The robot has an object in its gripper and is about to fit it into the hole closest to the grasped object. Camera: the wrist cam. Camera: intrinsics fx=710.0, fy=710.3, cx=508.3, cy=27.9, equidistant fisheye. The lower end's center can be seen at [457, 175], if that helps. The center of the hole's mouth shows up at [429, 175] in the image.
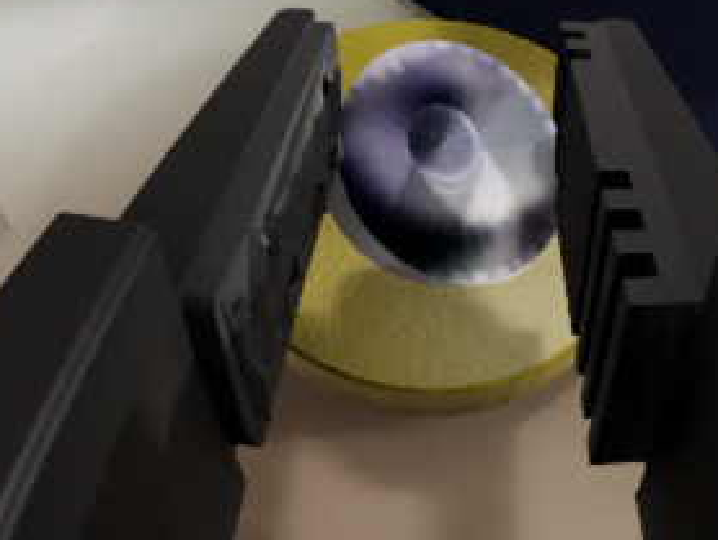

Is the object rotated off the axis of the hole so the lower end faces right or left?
Right
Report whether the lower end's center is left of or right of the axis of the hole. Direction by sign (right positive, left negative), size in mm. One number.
3.4
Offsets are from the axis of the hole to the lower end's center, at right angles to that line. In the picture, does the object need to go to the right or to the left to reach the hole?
It needs to go to the left.
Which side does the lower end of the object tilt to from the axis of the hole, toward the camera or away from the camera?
Away
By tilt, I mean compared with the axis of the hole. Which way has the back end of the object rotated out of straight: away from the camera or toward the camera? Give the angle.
Toward the camera, 27°
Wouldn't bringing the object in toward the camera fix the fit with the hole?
No
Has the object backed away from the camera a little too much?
No
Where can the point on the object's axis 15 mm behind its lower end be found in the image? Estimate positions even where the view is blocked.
[452, 158]
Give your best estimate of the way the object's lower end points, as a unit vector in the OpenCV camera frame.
[-0.05, 0.31, 0.95]
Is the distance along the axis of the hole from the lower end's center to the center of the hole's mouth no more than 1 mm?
No
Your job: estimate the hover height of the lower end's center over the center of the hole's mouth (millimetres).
23.3 mm
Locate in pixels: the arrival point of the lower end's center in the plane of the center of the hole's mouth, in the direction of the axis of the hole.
[450, 267]
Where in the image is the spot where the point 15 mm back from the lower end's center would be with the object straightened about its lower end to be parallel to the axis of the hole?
[464, 87]
